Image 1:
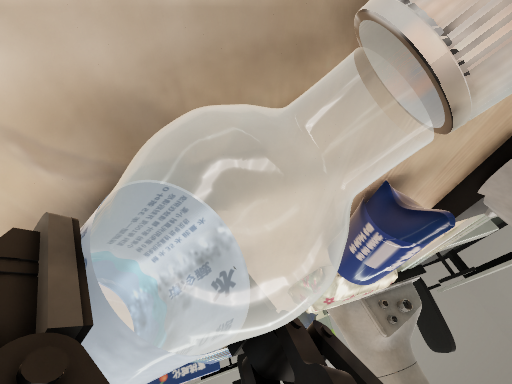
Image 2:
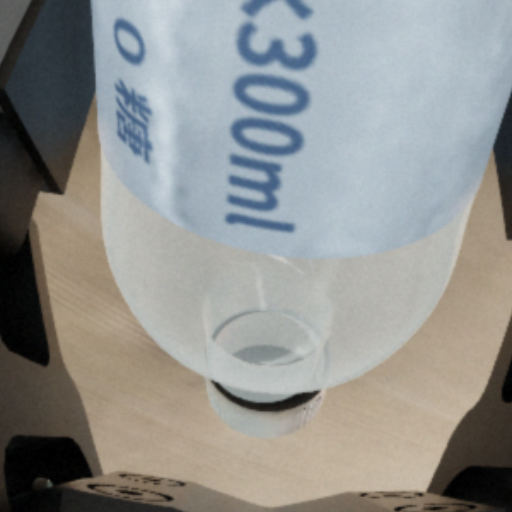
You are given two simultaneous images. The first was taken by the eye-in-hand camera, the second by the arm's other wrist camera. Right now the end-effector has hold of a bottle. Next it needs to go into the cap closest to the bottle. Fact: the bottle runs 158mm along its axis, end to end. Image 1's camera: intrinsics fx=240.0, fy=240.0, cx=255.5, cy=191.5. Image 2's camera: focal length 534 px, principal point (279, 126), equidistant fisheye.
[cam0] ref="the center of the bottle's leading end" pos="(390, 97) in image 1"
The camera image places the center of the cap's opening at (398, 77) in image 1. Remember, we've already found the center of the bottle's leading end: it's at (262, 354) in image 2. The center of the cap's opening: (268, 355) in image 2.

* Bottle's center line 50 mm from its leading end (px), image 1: (230, 220)
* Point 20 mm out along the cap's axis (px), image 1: (320, 137)
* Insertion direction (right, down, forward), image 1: [0.73, -0.56, -0.39]
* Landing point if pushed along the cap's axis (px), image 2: (261, 361)
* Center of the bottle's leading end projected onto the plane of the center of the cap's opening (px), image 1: (405, 86)

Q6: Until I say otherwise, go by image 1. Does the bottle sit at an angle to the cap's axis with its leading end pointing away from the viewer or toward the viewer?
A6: Away

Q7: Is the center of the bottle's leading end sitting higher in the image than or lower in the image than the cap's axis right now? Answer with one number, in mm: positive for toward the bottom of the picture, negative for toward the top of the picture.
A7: 2

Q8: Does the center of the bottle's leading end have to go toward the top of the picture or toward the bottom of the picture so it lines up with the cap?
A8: Up

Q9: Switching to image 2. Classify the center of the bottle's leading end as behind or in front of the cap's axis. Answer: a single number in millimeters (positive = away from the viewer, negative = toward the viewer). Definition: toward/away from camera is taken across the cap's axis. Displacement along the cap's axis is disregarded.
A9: -2

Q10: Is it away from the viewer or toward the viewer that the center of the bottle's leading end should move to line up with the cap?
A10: Away
